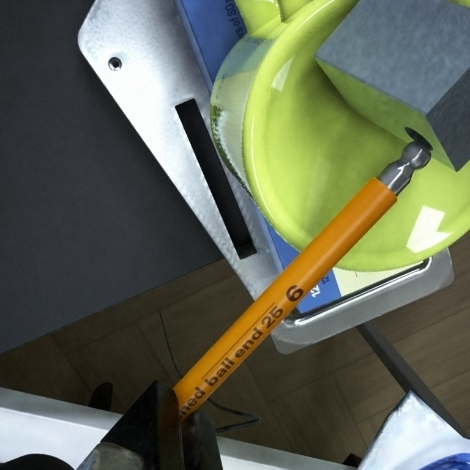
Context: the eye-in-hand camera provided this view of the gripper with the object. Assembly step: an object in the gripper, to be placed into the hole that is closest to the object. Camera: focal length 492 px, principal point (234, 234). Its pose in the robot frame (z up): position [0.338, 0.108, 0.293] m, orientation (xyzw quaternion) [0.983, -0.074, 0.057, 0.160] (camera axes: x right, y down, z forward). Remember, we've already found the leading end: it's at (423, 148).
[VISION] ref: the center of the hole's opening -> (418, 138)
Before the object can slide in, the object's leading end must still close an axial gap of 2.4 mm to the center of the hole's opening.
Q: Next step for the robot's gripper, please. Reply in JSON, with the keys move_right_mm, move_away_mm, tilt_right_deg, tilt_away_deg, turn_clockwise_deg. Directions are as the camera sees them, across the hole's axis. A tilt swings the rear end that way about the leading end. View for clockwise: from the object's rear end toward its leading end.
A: {"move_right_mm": -2.1, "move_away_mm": 6.9, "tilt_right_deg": 1, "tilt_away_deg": 0, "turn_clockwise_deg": 0}
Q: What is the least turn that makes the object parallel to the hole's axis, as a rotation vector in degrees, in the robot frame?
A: [0, 1, 1]
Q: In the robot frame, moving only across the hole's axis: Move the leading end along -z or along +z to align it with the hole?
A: -z
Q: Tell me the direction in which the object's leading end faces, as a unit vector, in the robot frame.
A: [0.76, 0.65, 0.01]
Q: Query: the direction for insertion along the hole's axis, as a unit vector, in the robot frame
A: [0.75, 0.66, 0.00]
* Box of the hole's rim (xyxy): [404, 127, 432, 150]
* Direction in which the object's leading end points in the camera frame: [0.67, -0.73, -0.15]
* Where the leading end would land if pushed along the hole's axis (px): (431, 139)
